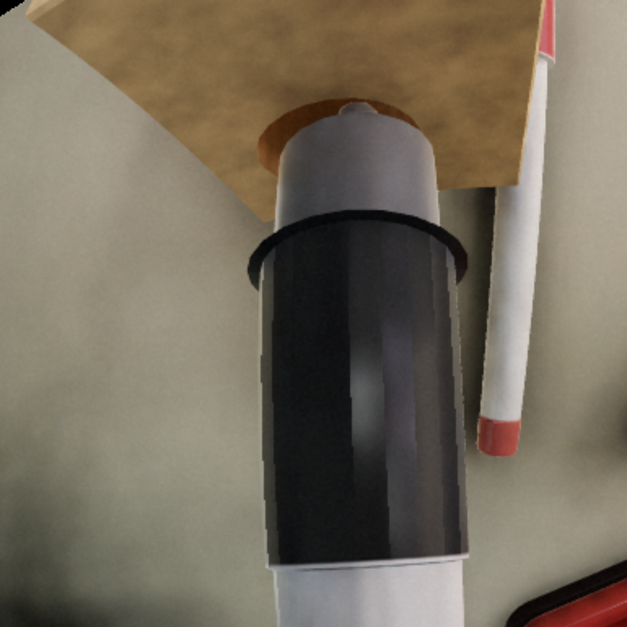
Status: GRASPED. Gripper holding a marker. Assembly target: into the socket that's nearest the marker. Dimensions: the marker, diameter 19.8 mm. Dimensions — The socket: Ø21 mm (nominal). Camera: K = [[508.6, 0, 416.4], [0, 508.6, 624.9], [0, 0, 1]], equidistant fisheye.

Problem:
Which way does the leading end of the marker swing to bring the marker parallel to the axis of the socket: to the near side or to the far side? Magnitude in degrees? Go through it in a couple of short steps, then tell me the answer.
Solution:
If it were straight, the marker would be seen about 49° from end-on
It's seen about 41° from end-on
Its rear end leans 49 - 41 = 8° to the near side, so its leading end points to the far side
=> Near side, 8 degrees
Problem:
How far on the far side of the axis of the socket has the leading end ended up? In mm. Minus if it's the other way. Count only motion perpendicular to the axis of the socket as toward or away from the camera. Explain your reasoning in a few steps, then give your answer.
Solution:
Leading end at x=357, y=107, socket at x=338, y=146
Gap along the axis ≈ 2.5 mm
Pushed straight in, it lands at x=356, y=93
Its miss has a component of 51.2 px to the near side
Scale that way ≈ 4.56 px/mm
Offset = 51.2 / 4.56 = 11.2 mm
=> -11.2
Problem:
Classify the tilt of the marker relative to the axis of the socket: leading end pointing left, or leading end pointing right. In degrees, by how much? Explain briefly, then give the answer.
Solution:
Leading end at x=357, y=107
50 mm back along its center line: x=366, y=549
If it were straight, that would be at x=397, y=541
The difference has a component of 31.2 px left
At about 11.0 px/mm, that's 31.2 / 11.0 = 2.8 mm
Its rear end leans asin(2.8 / 50) = 3° that way, so its leading end points right
=> Right, 3 degrees
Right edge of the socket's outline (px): x=421, y=141
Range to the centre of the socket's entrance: 7.6 cm
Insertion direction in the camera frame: [-0.09, -0.95, -0.30]
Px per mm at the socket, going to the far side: 4.0
